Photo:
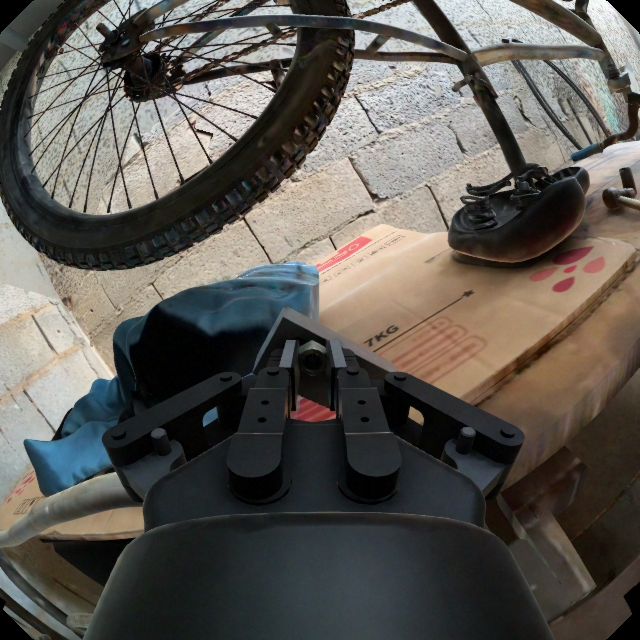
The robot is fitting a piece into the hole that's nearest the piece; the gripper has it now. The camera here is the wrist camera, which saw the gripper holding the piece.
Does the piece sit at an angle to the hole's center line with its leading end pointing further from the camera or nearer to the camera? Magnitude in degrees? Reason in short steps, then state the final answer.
If it were straight, the piece would be seen about 23° from end-on
It's seen about 22° from end-on
Its back end leans 23 - 22 = 1° nearer to the camera, so its leading end points further from the camera
Final answer: Further, 1°
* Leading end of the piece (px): (312, 354)
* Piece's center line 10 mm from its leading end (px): (312, 361)
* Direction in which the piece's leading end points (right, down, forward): [-0.03, -0.26, 0.96]
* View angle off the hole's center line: 23°
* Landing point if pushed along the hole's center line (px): (311, 352)
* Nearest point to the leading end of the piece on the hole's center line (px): (297, 355)
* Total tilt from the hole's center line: 3°
